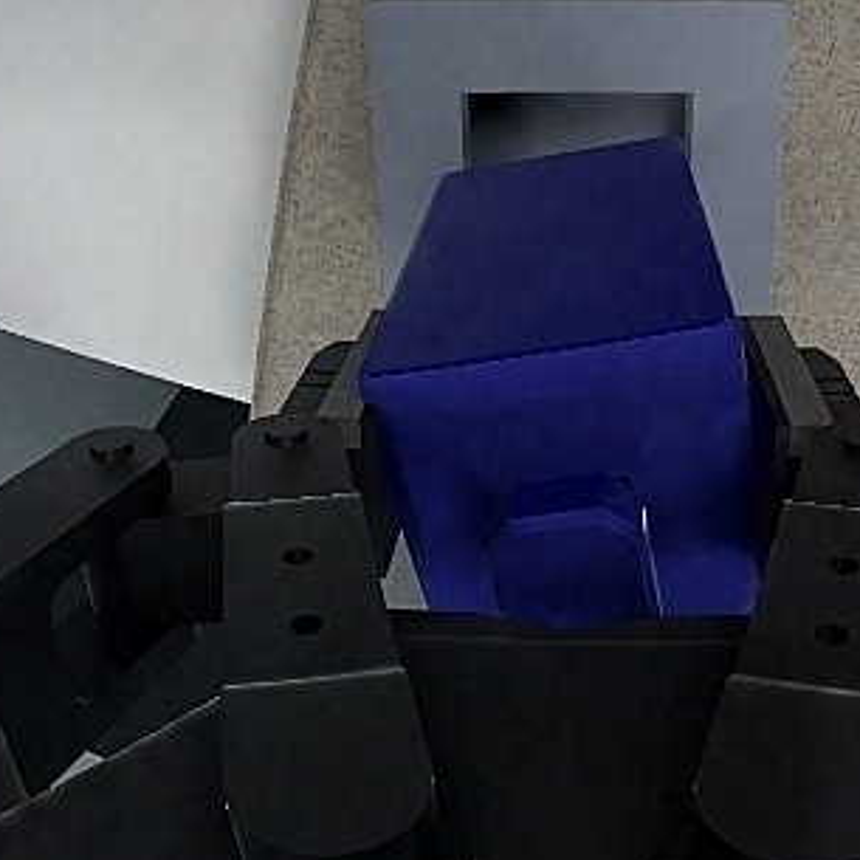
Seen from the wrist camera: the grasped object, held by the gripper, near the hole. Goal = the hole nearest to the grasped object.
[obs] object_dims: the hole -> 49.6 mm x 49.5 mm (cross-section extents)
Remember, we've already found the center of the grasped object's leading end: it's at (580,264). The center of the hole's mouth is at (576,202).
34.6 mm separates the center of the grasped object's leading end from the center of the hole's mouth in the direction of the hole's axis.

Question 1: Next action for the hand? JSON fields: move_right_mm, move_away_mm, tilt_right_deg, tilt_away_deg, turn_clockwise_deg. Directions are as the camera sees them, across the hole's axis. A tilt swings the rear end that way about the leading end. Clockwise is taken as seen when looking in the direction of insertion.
{"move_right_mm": -0.7, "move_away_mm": -0.3, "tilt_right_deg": 0, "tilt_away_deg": 0, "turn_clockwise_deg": 10}

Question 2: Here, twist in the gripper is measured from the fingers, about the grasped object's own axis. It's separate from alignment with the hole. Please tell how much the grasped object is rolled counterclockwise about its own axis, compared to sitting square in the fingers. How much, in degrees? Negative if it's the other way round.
+10.7
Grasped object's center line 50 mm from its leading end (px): (578,397)
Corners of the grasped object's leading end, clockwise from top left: (439,172), (681,131), (713,349), (489,384)
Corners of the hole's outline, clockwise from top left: (459,91), (694,91), (686,305), (467,305)
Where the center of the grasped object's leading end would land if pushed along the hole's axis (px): (580,203)
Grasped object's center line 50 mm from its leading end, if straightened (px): (581,398)
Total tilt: 0.5°
